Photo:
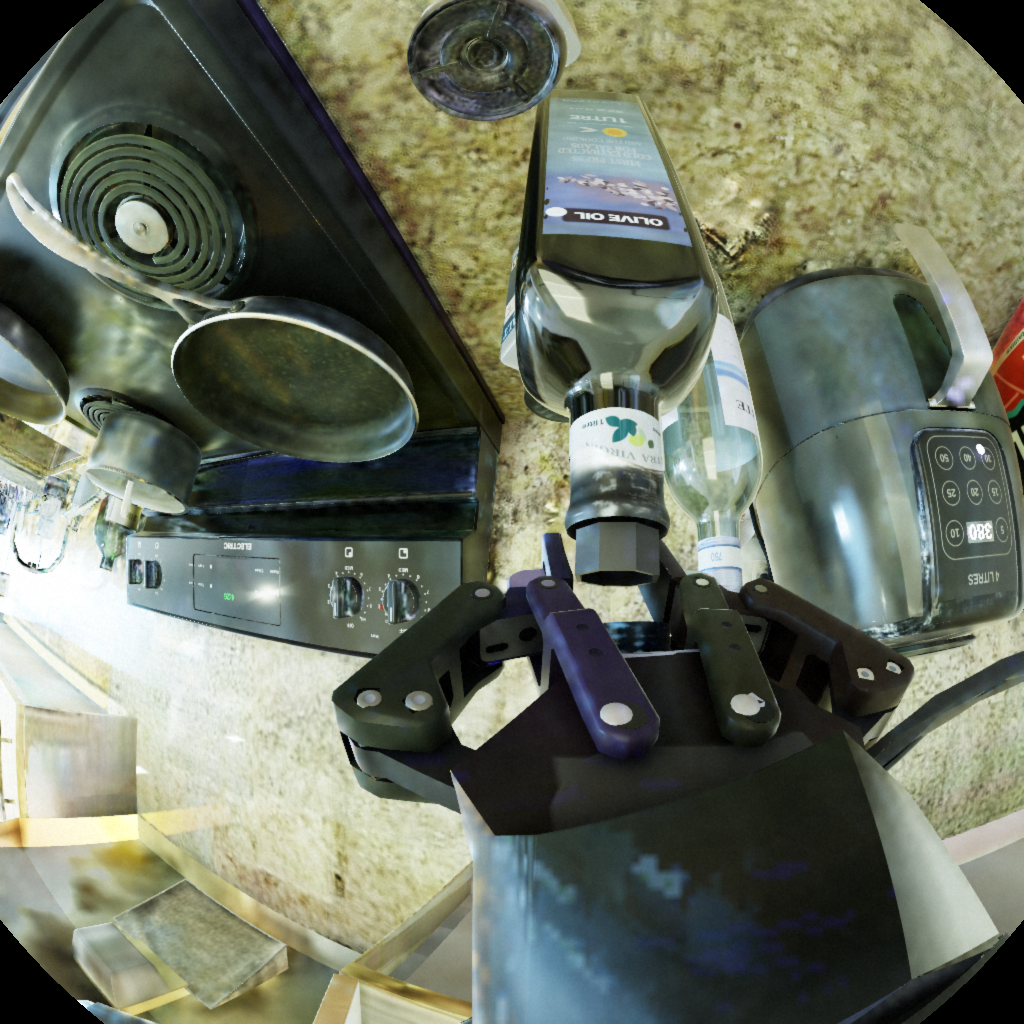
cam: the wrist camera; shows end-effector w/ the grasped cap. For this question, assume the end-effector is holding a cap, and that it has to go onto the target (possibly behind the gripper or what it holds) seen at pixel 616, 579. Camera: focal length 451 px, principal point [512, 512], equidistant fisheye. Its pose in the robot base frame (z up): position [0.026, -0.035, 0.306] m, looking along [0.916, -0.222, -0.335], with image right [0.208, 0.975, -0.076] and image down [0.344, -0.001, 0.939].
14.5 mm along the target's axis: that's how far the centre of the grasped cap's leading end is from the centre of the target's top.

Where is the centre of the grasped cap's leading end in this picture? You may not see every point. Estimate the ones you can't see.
[618, 628]
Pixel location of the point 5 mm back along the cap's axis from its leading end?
[618, 644]
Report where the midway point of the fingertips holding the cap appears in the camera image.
[600, 557]
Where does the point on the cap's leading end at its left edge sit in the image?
[566, 629]
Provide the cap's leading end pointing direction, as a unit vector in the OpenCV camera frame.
[0.02, -0.93, 0.36]
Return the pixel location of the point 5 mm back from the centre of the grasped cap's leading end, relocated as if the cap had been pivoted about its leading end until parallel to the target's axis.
[617, 644]
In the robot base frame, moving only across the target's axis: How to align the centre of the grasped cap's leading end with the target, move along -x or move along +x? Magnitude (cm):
-x, 0.5 cm
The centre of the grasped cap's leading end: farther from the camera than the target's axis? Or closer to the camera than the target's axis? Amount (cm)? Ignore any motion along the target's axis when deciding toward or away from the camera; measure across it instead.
farther, 0.5 cm
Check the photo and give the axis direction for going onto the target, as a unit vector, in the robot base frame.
[0.00, 0.00, -1.00]
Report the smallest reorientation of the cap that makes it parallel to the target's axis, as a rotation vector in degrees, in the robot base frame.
[3, 1, 0]
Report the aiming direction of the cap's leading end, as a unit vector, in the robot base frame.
[0.01, -0.06, -1.00]
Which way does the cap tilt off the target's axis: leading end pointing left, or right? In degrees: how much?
left, 3.5°
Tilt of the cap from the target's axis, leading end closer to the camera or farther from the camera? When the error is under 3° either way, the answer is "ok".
ok
